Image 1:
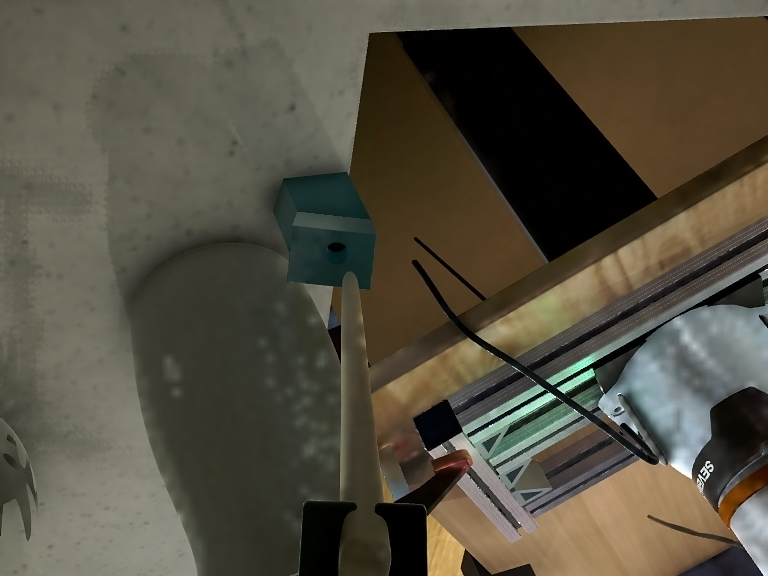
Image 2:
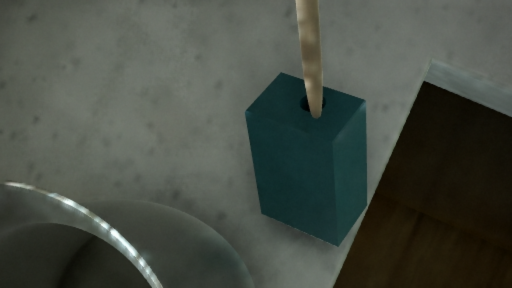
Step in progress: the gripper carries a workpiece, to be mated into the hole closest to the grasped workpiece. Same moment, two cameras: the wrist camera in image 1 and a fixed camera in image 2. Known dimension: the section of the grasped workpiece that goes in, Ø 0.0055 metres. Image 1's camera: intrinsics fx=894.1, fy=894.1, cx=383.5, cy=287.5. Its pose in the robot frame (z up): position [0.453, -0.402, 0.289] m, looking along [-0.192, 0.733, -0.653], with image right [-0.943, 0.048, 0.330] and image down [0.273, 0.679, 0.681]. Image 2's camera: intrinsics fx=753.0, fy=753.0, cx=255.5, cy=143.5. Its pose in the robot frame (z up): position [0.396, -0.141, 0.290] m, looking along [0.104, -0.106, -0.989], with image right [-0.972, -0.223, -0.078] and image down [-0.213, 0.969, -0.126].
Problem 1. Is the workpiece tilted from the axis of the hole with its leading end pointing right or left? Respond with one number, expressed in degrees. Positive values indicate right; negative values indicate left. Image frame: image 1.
0.5

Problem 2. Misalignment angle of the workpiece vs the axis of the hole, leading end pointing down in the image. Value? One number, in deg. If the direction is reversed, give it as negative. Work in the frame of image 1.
0.4

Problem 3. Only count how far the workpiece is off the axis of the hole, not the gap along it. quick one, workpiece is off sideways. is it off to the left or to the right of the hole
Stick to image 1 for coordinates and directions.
to the right

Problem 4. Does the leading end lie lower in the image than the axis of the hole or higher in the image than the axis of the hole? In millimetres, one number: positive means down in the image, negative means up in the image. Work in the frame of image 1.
7.3

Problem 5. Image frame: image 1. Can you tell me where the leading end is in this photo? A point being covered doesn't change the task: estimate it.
(349, 274)

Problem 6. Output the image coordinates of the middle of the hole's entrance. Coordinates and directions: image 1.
(336, 253)

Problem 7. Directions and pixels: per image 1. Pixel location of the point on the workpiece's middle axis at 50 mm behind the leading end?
(351, 302)

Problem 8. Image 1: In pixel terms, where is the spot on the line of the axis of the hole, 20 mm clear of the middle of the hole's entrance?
(336, 262)

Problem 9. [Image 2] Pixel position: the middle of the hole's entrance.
(312, 102)

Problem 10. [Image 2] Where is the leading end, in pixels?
(316, 116)

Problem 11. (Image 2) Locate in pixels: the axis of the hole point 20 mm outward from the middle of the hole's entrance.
(308, 49)

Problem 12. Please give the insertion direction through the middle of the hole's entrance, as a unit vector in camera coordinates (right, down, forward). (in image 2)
[0.11, 0.71, 0.70]

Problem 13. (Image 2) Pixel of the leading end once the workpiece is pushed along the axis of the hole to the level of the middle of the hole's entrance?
(316, 122)

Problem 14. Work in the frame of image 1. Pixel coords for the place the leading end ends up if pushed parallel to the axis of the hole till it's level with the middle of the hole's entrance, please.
(349, 273)

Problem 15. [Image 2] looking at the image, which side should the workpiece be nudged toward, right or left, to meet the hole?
left

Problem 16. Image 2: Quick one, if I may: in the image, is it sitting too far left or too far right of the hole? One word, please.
right
